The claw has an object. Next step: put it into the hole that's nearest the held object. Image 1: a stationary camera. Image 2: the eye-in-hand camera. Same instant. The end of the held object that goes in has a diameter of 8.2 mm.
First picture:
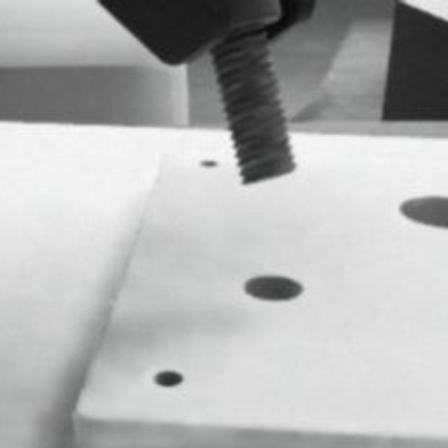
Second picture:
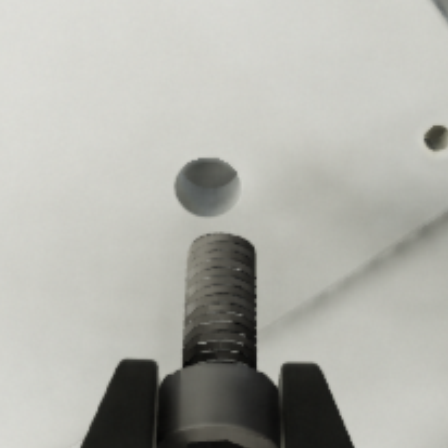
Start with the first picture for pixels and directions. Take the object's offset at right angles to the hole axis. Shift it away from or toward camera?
Away

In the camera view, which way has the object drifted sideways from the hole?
To the left

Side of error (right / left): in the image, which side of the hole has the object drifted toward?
Left

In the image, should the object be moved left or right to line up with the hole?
Right

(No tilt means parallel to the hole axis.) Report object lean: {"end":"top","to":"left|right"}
{"end":"top","to":"left"}

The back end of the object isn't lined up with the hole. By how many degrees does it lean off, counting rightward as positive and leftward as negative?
-17°

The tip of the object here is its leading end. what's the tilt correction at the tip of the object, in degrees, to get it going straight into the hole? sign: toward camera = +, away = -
-14°

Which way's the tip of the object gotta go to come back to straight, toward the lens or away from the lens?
Away

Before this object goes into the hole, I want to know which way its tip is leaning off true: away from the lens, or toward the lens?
Toward the lens
